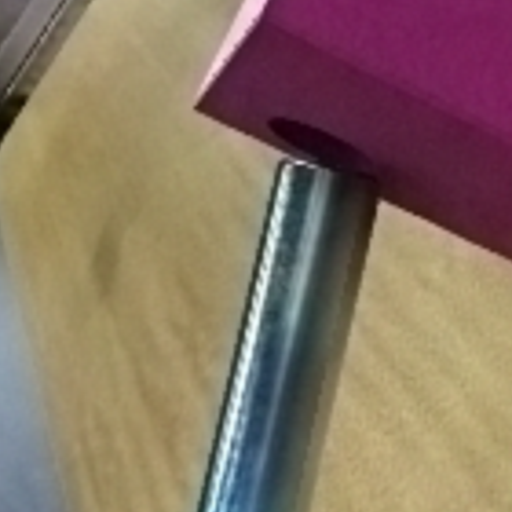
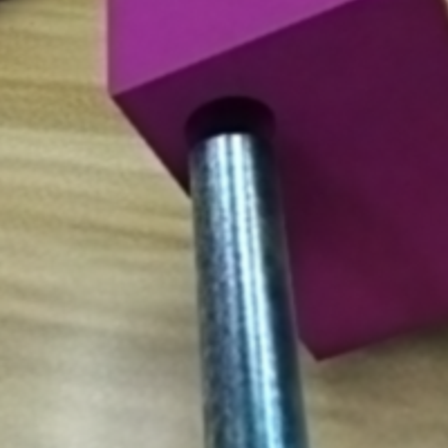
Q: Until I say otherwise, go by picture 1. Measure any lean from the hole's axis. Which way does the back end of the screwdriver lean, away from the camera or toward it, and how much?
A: Away from the camera, 10 degrees.
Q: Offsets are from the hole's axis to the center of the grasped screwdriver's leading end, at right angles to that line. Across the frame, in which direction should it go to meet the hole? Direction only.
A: left
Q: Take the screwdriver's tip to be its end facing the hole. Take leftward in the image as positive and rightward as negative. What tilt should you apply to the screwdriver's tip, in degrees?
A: -12°
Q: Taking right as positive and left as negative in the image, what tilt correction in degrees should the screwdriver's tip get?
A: 12°
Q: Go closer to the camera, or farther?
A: Closer.
